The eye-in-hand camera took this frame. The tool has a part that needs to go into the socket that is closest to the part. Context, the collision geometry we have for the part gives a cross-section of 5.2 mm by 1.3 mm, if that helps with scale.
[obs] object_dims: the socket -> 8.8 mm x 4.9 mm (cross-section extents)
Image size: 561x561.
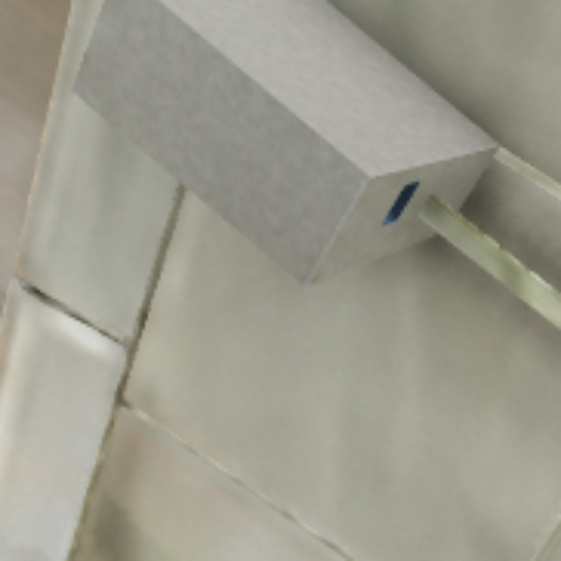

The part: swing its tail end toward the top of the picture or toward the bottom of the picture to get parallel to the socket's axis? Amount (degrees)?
1° down
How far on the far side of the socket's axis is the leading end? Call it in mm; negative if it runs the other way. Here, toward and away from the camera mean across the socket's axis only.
+8.6
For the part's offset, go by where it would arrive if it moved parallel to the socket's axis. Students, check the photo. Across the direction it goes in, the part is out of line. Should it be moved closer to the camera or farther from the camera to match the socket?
Closer
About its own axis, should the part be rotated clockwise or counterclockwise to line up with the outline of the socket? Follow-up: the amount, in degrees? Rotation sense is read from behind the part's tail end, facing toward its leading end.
Unclear from this view: probably between 13° clockwise and 36° counterclockwise. I'd look again from closer, or from another side.
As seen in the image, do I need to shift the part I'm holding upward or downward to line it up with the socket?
downward
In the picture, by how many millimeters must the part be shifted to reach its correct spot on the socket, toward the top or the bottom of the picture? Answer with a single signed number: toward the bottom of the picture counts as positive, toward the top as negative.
+2.6 mm
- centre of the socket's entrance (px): (400, 203)
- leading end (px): (425, 204)
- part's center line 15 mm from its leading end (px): (491, 256)
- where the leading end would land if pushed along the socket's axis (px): (423, 202)
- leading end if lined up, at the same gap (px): (403, 205)
